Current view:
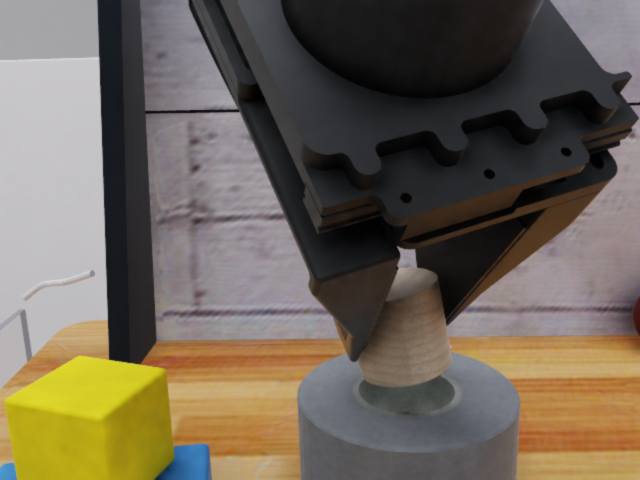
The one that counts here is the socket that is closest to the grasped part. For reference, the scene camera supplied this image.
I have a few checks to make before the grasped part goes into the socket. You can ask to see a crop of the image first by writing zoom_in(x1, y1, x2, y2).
zoom_in(290, 270, 480, 460)
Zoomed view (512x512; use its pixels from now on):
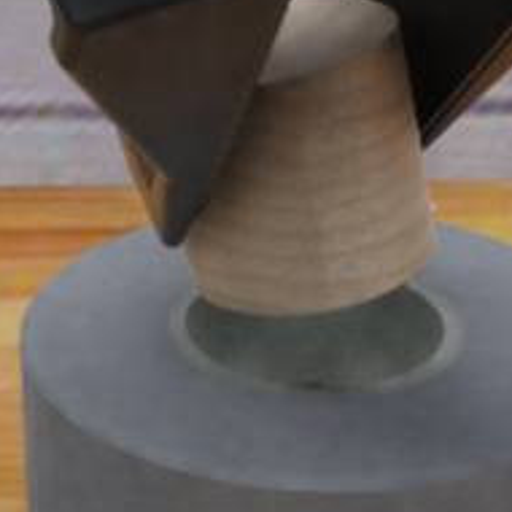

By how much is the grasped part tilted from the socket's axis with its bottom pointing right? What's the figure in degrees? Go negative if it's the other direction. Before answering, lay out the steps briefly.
Bottom at (312, 255)
20 mm back along its center line: (283, 106)
If it were straight, that would be at (313, 103)
The difference has a component of 29.5 px left
At about 8.35 px/mm, that's 29.5 / 8.35 = 3.5 mm
Its back end leans asin(3.5 / 20) = 10° that way, so its bottom points right
=> +10

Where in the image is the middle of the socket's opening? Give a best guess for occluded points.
(313, 322)

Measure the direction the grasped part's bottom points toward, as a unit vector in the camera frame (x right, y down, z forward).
[0.21, 0.95, 0.24]

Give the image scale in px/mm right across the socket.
8.1

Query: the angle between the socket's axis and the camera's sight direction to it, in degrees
63°

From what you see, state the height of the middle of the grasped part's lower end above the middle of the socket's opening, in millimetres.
9.2 mm

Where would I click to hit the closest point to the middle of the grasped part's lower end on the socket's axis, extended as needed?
(313, 254)

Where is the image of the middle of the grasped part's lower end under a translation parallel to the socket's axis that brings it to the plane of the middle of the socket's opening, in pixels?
(312, 323)
